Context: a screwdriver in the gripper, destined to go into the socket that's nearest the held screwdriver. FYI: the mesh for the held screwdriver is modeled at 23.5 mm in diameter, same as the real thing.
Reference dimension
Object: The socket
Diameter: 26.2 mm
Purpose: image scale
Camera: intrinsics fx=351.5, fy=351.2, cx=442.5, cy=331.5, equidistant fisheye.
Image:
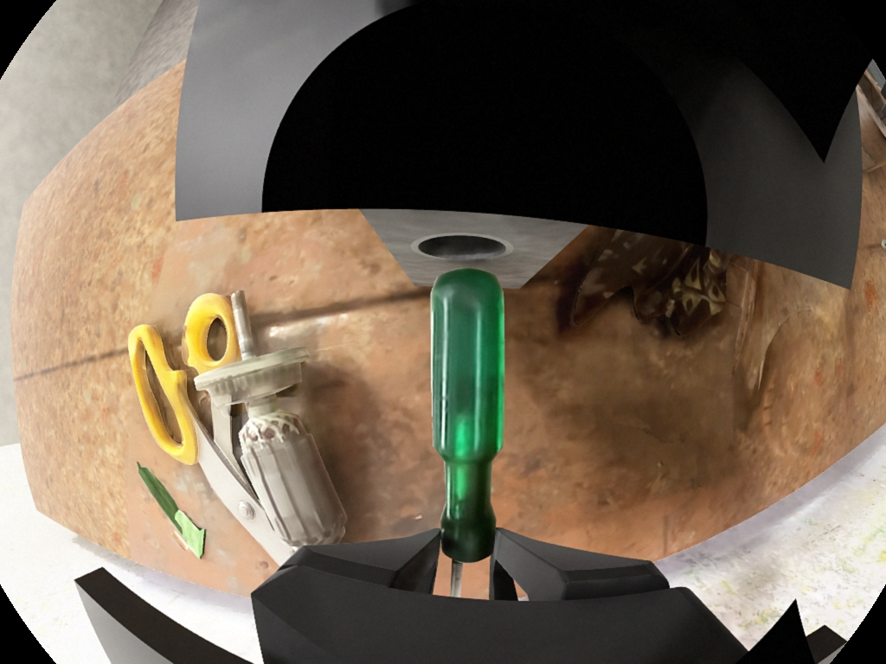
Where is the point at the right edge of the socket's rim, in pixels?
(506, 249)
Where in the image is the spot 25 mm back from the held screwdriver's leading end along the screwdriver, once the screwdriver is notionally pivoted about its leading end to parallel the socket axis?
(465, 346)
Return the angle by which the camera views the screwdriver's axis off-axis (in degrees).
76°
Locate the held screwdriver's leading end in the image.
(466, 269)
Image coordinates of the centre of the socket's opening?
(462, 248)
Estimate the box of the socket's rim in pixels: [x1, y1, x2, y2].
[417, 235, 506, 259]
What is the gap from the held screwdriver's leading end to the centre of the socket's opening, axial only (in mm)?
4.0 mm
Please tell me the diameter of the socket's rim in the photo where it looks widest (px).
88 px
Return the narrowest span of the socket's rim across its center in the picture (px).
24 px
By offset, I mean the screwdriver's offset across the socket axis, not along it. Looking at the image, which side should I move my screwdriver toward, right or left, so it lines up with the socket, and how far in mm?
Left, 1.6 mm
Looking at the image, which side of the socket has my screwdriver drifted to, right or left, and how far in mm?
Right, 1.6 mm
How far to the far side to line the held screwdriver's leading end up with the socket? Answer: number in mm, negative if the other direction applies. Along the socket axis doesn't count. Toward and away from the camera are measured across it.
-11.2
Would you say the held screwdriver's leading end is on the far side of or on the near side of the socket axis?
far side
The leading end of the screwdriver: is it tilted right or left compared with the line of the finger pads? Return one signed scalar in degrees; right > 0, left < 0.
-5
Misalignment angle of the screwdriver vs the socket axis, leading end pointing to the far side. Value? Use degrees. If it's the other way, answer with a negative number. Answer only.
1
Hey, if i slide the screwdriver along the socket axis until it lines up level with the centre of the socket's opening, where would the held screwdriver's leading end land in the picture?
(467, 257)
